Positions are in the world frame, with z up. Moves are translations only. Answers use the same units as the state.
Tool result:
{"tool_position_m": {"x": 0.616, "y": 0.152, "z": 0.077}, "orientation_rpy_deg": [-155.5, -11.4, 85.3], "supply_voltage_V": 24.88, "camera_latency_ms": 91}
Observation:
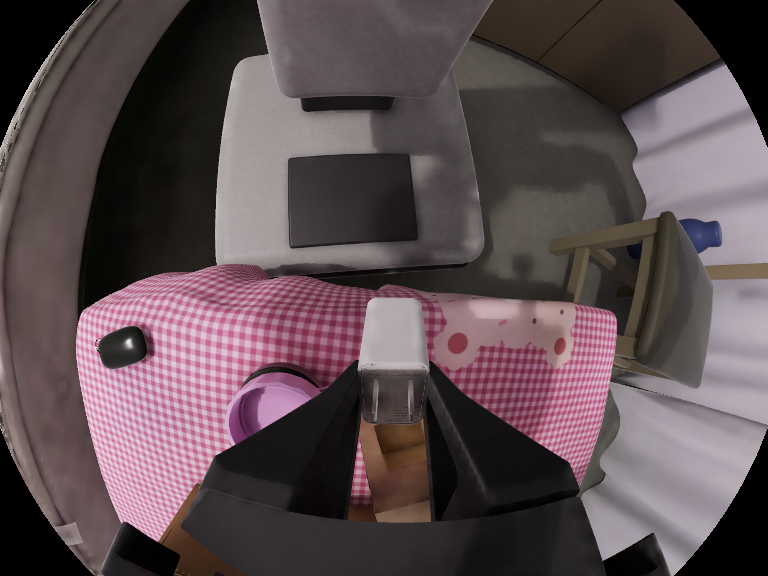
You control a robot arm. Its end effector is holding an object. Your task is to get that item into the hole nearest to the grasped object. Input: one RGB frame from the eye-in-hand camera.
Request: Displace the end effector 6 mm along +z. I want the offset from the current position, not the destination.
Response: {"x": 0.000, "y": 0.000, "z": 0.006}
